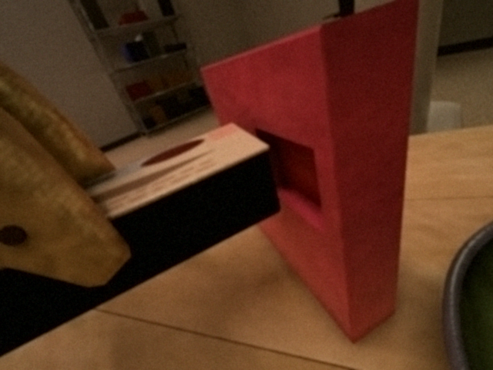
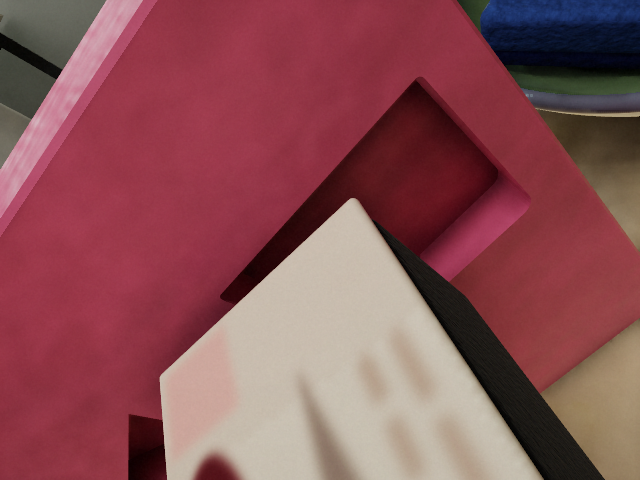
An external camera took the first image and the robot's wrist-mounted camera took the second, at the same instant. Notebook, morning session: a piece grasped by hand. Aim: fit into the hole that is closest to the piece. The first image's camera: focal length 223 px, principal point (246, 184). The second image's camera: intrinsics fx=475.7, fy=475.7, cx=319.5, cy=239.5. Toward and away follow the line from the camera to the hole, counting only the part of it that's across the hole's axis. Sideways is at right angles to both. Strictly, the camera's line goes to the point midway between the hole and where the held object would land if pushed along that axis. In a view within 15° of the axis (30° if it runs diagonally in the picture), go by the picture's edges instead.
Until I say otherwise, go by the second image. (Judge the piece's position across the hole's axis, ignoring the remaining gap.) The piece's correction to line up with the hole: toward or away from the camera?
Toward
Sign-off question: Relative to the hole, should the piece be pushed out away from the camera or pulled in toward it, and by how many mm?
In toward the camera, 3.5 mm
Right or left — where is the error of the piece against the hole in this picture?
Left
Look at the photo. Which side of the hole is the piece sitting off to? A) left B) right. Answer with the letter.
A
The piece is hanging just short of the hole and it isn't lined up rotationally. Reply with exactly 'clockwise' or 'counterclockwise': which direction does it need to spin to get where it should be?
counterclockwise
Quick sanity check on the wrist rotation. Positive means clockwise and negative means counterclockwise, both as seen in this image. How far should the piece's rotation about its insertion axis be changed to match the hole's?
-4.3°
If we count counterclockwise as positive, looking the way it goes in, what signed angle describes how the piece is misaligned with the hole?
-4.3°
